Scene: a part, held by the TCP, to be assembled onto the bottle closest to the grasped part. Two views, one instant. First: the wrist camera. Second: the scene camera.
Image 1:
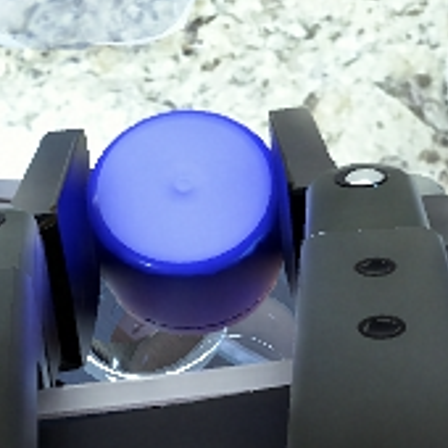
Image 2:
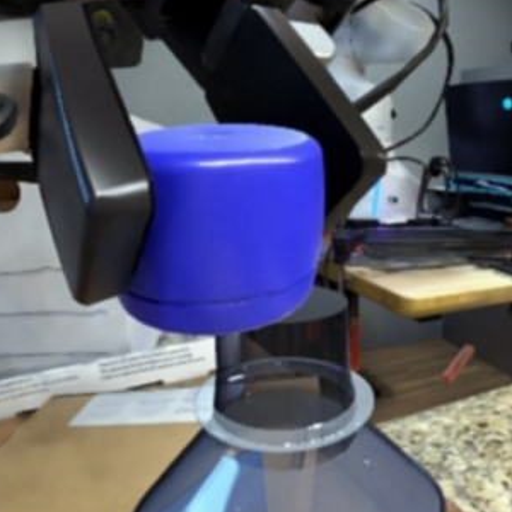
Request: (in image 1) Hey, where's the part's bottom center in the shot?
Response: (193, 253)

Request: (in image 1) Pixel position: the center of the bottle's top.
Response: (123, 275)

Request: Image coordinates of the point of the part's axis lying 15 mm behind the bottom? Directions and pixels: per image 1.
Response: (187, 207)

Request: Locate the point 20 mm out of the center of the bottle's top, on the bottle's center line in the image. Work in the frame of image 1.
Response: (94, 241)

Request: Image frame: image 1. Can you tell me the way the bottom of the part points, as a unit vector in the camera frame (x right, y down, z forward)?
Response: [0.03, 0.57, 0.82]

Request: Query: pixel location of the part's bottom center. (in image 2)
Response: (215, 284)

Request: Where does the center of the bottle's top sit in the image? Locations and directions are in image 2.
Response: (281, 300)

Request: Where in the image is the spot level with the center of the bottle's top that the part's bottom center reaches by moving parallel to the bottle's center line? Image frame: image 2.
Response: (217, 318)

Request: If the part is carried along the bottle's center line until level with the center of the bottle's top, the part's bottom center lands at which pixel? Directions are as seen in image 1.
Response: (197, 262)

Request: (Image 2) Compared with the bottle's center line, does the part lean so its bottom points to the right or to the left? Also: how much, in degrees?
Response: 1 degree left

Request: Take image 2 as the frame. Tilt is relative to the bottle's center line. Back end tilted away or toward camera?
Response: toward

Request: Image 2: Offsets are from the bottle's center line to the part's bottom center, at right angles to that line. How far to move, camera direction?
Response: 8 mm away from the camera.

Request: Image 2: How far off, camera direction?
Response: 8 mm too close to the camera.

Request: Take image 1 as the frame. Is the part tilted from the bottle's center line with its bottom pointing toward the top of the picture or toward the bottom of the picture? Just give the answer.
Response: down

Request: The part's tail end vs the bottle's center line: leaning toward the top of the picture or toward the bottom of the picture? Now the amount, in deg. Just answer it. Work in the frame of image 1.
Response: 11 degrees up
